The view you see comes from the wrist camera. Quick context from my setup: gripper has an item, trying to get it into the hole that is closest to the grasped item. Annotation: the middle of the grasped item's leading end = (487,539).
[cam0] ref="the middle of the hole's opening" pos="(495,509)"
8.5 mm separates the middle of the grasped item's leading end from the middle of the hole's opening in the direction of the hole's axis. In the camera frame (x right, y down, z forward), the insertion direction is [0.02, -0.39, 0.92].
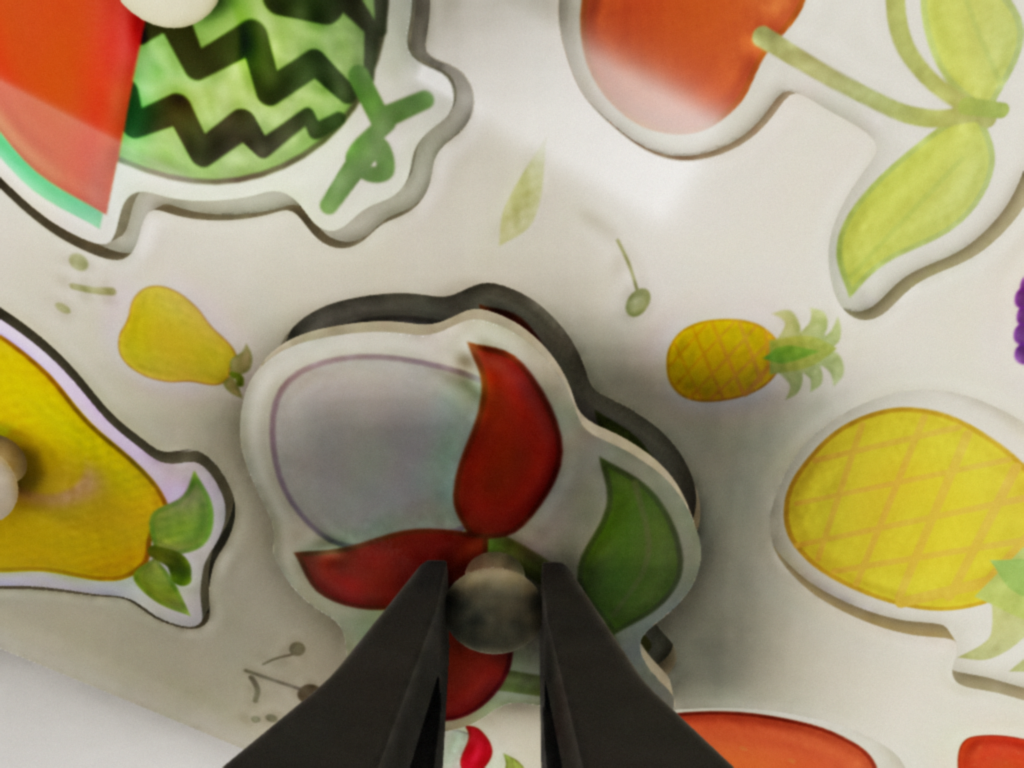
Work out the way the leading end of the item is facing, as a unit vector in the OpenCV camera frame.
[0.00, -0.41, 0.91]
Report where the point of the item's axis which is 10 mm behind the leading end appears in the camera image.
(485,584)
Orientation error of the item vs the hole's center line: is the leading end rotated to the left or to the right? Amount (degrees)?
left, 1.2°
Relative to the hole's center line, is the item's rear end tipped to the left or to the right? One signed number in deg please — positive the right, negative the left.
1.2
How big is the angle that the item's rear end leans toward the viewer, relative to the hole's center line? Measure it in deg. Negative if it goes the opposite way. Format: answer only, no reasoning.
-1.2
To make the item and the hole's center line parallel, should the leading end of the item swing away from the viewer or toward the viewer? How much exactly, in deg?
away, 1.2°
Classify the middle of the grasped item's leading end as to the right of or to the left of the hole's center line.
left
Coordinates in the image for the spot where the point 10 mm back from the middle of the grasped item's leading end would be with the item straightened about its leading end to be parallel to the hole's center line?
(483,582)
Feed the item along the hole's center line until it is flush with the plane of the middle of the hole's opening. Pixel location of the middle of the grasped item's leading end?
(490,506)
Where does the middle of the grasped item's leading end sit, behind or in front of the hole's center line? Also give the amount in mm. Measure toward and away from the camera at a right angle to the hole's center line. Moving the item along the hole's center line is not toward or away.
in front, 0.3 mm
